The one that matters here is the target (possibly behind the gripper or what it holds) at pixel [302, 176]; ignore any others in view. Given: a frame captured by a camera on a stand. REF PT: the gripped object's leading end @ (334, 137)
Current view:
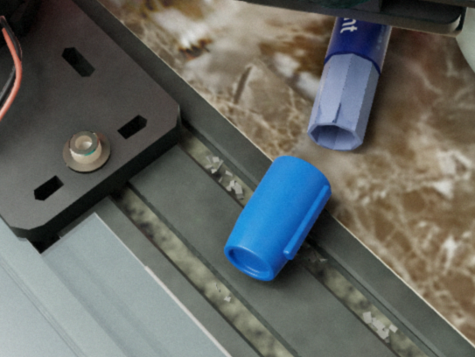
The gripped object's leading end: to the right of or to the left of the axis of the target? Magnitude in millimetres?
right, 2.1 mm

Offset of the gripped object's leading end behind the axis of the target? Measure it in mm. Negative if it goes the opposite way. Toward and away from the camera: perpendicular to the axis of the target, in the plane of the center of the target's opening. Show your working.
Leading end at (334, 137), target at (302, 176)
Gap along the axis ≈ 20.1 mm
Pushed straight in, it lands at (306, 183)
Its miss has a component of 4.0 px away from the viewer
Scale that way ≈ 1.49 px/mm
Offset = 4.0 / 1.49 = 2.7 mm
So: 2.7

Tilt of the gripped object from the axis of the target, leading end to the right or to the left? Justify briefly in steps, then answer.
Leading end at (334, 137)
30 mm back along its center line: (353, 63)
If it were straight, that would be at (373, 73)
The difference has a component of 22.0 px to the left
At about 2.94 px/mm, that's 22.0 / 2.94 = 7.5 mm
Its tail end leans asin(7.5 / 30) = 14° that way, so its leading end points to the right
So: right

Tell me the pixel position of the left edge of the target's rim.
(276, 161)

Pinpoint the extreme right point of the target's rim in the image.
(328, 192)

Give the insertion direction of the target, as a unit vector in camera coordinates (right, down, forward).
[-0.51, 0.76, -0.40]

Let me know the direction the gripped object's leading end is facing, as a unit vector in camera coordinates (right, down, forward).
[-0.28, 0.87, -0.41]

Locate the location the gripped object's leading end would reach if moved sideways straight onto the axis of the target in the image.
(330, 130)
